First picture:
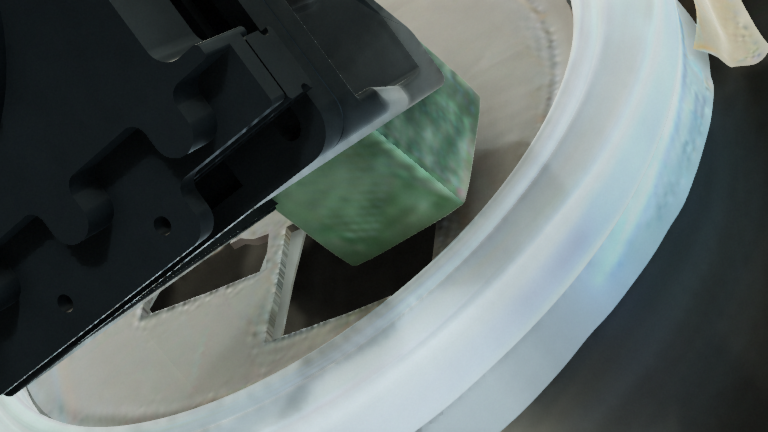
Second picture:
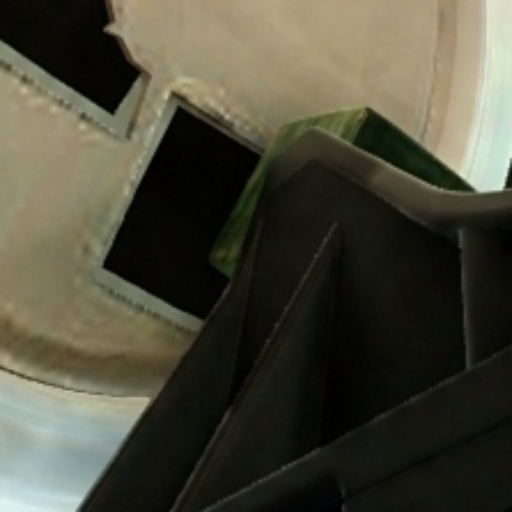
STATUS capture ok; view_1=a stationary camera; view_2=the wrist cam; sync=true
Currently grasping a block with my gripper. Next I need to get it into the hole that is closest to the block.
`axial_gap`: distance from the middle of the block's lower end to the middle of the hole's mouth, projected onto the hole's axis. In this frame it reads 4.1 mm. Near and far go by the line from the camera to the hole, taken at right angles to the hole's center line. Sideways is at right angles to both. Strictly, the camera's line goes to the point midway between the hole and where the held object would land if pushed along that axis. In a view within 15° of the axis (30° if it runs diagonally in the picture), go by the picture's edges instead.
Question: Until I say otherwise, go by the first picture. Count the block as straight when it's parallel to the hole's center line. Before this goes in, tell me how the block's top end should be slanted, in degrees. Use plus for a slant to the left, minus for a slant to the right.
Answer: -12.6°
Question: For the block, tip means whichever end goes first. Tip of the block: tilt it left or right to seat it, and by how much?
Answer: Left by 12.6°
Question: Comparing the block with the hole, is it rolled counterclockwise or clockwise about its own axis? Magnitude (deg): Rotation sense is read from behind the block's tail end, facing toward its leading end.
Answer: 7.4° clockwise
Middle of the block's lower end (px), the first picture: [419, 183]
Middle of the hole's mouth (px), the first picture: [354, 250]
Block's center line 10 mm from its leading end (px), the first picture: [382, 153]
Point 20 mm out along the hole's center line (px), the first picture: [296, 178]
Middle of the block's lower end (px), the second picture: [304, 232]
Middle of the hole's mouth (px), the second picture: [213, 227]
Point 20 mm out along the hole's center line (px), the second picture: [290, 234]
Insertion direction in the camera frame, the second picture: [-0.70, 0.03, 0.71]
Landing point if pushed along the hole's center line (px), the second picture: [289, 231]
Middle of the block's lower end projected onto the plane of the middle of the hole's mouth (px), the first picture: [430, 198]
